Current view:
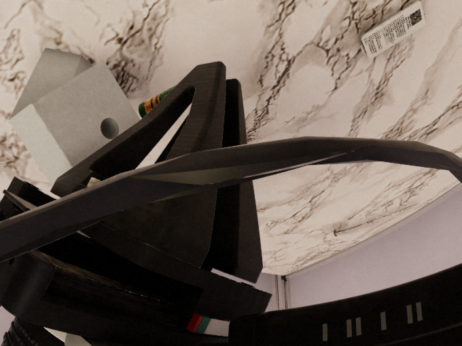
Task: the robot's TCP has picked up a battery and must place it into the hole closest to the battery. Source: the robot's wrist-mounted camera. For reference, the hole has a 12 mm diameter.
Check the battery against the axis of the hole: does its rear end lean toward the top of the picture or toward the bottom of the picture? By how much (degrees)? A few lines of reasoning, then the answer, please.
Leading end at x=144, y=113
10 mm back along its center line: x=159, y=105
If it were straight, that would be at x=157, y=108
The difference has a component of 1.9 px toward the top of the picture
At about 2.14 px/mm, that's 1.9 / 2.14 = 0.9 mm
Its rear end leans asin(0.9 / 10) = 5° that way, so its leading end points toward the bottom of the picture
So: Up, 5°

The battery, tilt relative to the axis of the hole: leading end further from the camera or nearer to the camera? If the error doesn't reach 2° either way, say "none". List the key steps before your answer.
Leading end at x=144, y=113
10 mm back along its center line: x=159, y=105
If it were straight, that would be at x=157, y=108
The difference has a component of 3.0 px further from the camera
At about 1.57 px/mm, that's 3.0 / 1.57 = 1.9 mm
Its rear end leans asin(1.9 / 10) = 11° that way, so its leading end points nearer to the camera
So: Nearer

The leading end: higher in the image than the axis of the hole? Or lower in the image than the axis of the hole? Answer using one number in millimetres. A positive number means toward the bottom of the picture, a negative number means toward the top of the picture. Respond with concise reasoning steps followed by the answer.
Leading end at x=144, y=113, hole at x=109, y=128
Gap along the axis ≈ 29.3 mm
Pushed straight in, it lands at x=111, y=124
Its miss has a component of 3.1 px toward the top of the picture
Scale that way ≈ 1.8 px/mm
Offset = 3.1 / 1.8 = 1.7 mm
So: -1.7
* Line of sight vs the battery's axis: 52°
